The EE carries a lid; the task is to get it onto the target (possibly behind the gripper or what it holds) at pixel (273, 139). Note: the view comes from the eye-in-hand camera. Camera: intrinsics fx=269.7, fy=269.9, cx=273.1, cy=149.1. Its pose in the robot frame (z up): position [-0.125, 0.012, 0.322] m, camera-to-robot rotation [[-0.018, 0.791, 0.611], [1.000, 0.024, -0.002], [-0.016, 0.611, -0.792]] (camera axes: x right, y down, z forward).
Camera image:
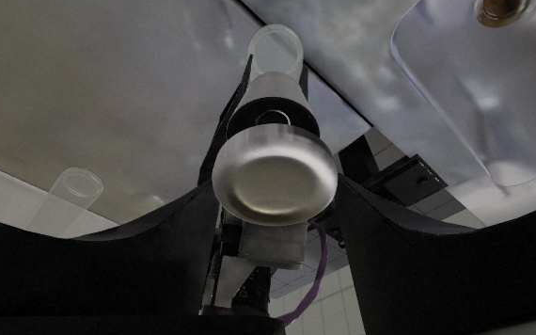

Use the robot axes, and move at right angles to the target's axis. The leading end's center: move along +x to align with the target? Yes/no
yes
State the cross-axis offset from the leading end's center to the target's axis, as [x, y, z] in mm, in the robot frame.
[3.3, -1.5, 0.0]
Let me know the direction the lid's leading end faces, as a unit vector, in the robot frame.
[-0.02, -0.02, -1.00]
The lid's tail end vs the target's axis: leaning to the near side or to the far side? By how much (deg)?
far side, 1°
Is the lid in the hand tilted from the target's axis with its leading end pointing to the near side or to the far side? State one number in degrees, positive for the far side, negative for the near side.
-1
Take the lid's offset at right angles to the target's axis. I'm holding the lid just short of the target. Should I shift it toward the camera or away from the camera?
I should shift it away from the camera.
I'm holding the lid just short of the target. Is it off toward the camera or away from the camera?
It's off toward the camera.
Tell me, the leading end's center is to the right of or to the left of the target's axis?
right
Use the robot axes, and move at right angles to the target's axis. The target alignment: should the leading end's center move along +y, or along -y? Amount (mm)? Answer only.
-y, 1 mm
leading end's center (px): [274, 173]
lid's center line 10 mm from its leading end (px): [274, 186]
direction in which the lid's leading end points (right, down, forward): [0.00, -0.63, 0.78]
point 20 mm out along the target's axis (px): [272, 158]
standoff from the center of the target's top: 37 mm
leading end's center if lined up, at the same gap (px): [272, 177]
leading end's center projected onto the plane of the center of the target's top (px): [275, 134]
